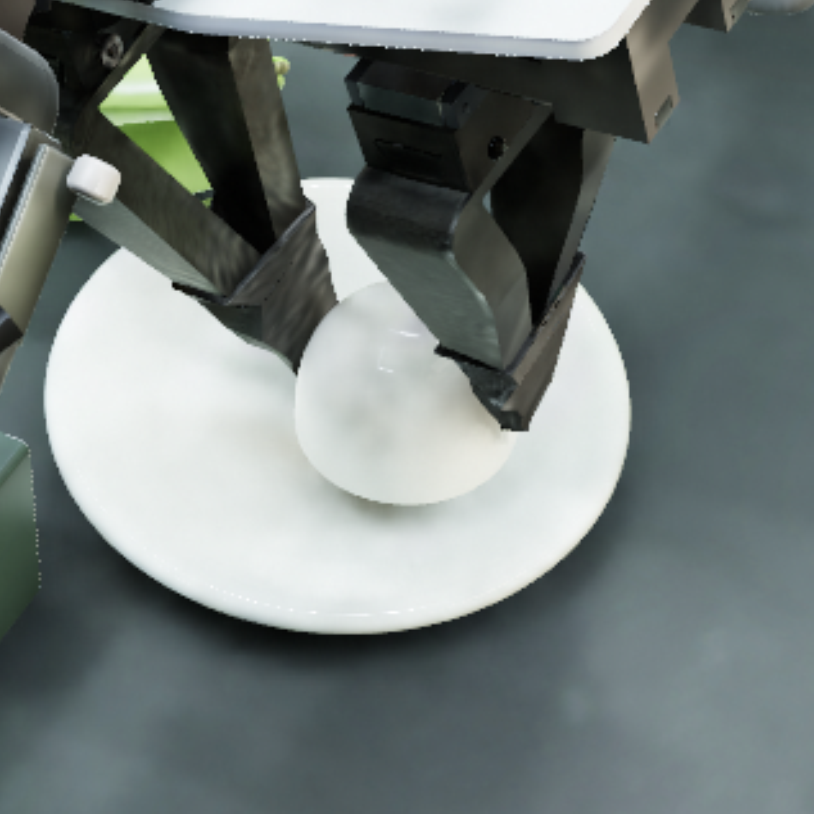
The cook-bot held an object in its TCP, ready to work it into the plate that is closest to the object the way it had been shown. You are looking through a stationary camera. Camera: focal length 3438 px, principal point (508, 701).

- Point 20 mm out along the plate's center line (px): (344, 313)
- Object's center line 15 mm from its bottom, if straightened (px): (410, 363)
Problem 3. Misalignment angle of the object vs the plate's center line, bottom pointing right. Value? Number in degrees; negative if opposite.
1
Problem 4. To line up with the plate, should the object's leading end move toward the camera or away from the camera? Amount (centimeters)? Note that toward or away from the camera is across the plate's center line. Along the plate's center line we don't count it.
0.72 cm away
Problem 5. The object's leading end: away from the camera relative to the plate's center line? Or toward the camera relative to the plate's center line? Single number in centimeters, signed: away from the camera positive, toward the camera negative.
-0.72
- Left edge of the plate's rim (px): (78, 378)
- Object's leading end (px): (407, 421)
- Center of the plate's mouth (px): (341, 391)
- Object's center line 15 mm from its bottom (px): (408, 361)
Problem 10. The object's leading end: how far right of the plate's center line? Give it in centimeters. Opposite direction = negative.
1.13
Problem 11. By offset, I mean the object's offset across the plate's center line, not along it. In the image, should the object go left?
Yes
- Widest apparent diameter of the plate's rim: 519 px
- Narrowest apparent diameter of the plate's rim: 397 px
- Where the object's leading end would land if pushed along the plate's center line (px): (406, 427)
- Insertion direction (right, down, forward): [-0.06, 0.58, 0.81]
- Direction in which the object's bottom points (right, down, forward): [-0.04, 0.60, 0.80]
